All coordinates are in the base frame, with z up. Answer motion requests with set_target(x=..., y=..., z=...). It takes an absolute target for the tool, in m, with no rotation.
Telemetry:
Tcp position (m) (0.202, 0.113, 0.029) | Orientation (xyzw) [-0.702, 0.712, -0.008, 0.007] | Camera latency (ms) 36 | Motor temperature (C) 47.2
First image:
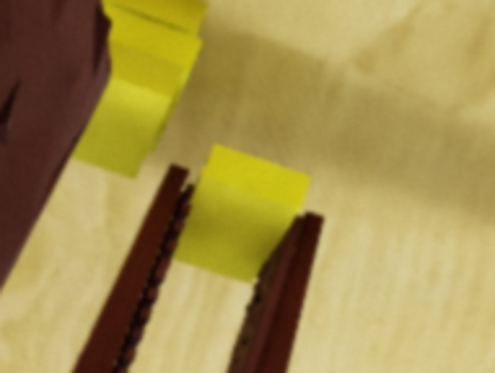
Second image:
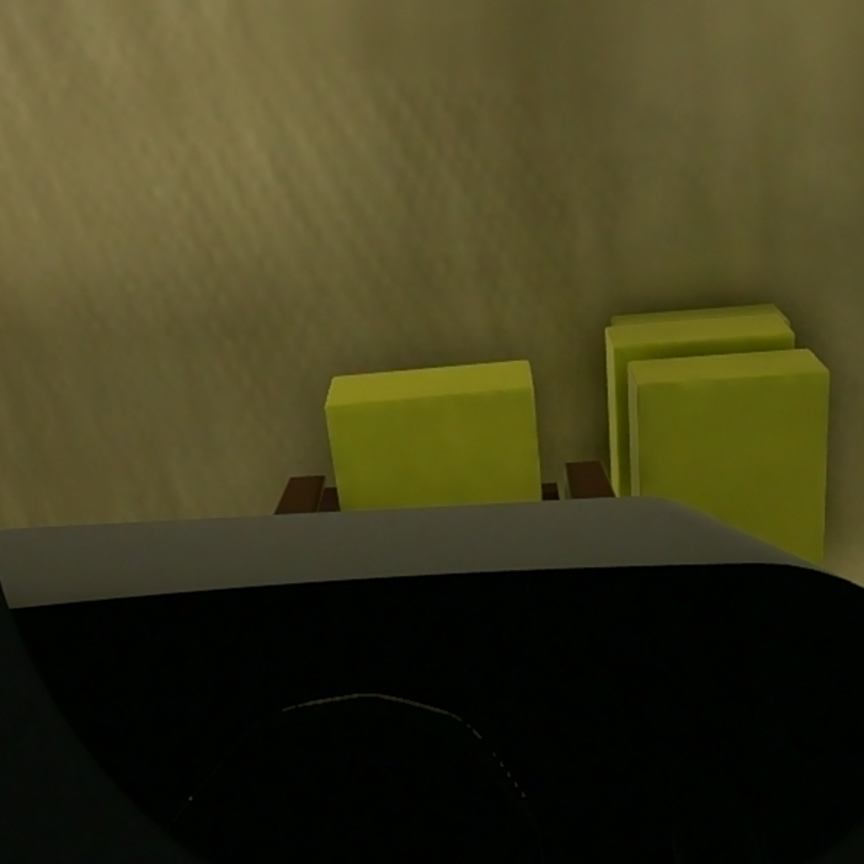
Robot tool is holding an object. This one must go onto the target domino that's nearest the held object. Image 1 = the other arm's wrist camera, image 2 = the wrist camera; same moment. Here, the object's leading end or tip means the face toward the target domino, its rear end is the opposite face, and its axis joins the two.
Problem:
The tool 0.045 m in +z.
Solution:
set_target(x=0.202, y=0.113, z=0.074)
